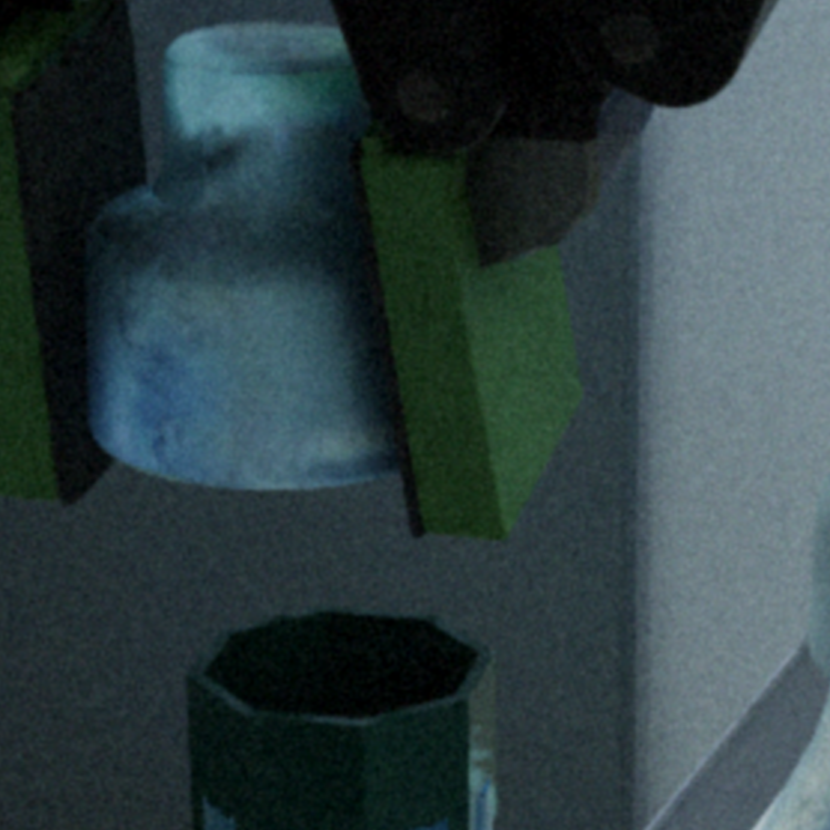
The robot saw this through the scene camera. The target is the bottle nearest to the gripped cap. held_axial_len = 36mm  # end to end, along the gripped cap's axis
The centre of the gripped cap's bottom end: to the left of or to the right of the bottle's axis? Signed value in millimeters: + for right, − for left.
-4.9
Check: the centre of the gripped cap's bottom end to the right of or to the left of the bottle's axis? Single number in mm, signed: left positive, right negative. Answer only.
+4.9
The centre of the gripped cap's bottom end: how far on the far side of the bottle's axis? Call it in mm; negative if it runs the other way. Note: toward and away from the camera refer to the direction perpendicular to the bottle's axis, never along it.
-5.6
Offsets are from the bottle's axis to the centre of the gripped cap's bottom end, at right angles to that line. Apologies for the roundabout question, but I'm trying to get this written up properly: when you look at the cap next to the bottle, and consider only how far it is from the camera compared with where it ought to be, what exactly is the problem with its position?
It's too close to the camera
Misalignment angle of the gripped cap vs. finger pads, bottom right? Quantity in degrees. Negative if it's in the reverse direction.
-1
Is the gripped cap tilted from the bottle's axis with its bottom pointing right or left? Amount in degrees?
0°
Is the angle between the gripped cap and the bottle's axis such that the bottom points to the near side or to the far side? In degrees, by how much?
1° to the near side
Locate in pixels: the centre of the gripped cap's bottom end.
[282, 431]
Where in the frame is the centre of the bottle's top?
[342, 663]
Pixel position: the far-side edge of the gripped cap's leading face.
[282, 373]
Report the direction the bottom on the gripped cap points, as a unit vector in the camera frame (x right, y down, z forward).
[0.00, 0.93, 0.37]
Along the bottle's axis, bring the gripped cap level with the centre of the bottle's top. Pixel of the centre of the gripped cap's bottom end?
[290, 688]
